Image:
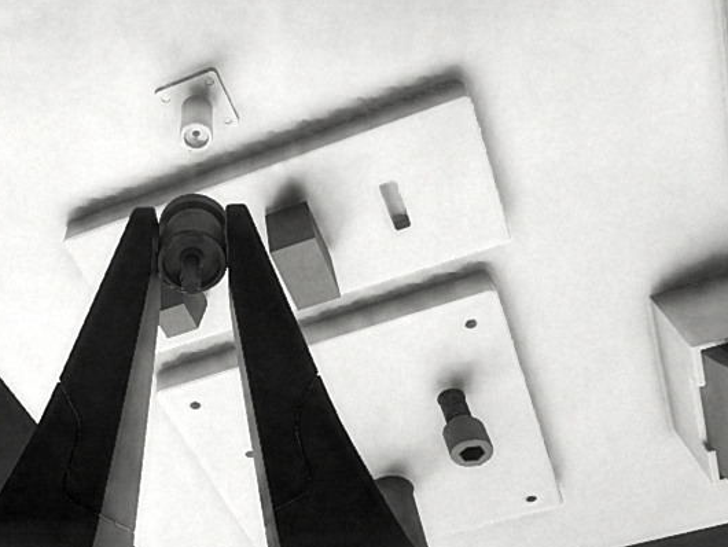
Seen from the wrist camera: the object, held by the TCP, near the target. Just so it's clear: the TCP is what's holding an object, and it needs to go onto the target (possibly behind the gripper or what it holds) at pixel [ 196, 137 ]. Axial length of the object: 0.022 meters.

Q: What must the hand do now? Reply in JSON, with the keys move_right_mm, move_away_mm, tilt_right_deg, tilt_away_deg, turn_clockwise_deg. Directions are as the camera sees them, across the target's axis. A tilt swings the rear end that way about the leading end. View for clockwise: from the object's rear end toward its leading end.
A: {"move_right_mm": -0.1, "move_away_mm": -4.0, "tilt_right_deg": 1, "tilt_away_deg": 9, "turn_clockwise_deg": 0}
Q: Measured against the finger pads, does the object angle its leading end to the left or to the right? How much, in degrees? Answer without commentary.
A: 0°
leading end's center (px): (194, 224)
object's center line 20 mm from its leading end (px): (190, 277)
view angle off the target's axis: 30°
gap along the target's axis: 29 mm
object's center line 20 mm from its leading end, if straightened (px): (192, 292)
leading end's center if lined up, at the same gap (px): (194, 209)
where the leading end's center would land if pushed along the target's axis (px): (196, 151)
